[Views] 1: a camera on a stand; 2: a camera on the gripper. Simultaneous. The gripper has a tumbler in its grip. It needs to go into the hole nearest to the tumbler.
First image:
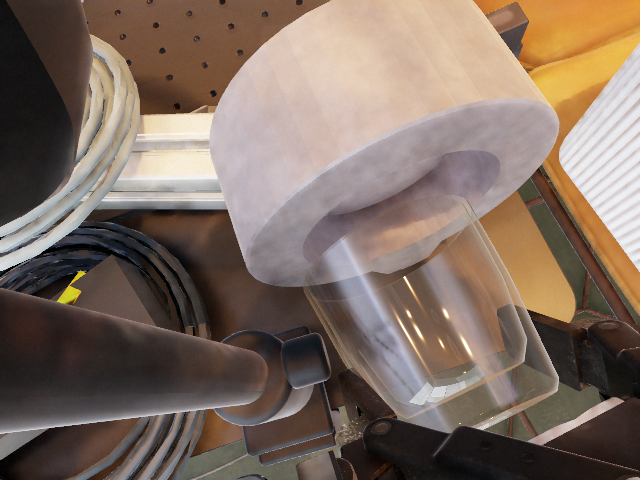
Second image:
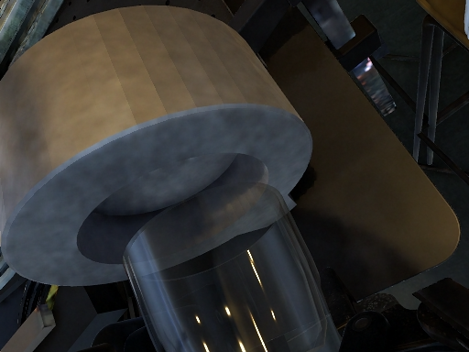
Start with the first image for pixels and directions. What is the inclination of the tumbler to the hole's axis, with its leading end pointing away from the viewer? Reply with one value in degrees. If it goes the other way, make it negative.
5

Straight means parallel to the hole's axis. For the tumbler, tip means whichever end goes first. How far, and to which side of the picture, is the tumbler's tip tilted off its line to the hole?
4° to the left

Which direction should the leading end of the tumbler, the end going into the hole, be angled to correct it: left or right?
right

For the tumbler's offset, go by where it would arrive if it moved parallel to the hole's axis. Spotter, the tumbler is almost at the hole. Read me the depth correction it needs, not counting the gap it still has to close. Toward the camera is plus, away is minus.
+20.5 mm

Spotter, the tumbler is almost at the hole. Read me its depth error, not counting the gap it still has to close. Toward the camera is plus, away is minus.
-20.5 mm
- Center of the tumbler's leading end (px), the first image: [388, 255]
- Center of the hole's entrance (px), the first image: [400, 217]
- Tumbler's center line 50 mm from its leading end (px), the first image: [450, 366]
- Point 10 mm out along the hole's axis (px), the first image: [411, 240]
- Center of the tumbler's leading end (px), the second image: [209, 237]
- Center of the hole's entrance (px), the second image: [182, 216]
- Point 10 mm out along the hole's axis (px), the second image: [191, 238]
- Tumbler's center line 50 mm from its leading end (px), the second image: [257, 349]
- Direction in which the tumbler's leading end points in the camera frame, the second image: [-0.40, -0.74, 0.54]
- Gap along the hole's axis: 5.5 mm
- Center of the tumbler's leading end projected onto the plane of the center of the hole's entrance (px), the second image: [204, 227]
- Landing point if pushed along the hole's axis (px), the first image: [382, 244]
